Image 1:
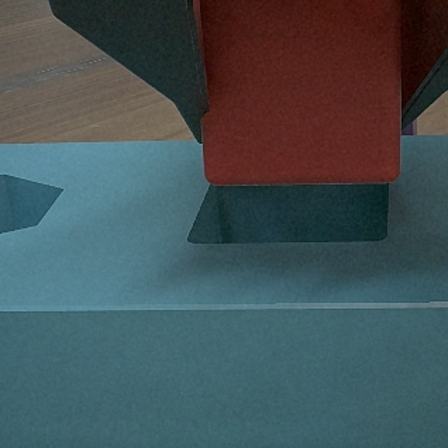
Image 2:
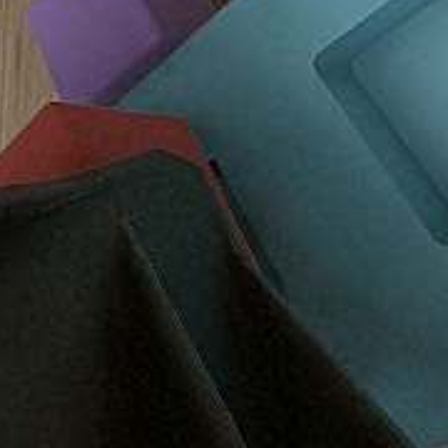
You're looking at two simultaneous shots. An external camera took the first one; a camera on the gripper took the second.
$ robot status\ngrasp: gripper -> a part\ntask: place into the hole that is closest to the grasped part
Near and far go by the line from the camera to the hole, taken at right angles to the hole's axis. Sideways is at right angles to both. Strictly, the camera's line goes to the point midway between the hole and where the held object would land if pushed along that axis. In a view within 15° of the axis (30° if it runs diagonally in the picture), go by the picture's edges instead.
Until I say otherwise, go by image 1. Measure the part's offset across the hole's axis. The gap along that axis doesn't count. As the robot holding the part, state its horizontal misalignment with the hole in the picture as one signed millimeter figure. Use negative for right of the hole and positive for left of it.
-3.2 mm
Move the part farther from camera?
No
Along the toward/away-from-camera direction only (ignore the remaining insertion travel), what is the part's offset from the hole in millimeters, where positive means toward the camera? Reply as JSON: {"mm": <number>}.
{"mm": -6.1}
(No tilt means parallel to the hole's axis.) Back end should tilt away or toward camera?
toward
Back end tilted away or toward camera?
away
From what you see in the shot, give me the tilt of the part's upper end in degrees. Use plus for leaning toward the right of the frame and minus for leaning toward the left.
2°
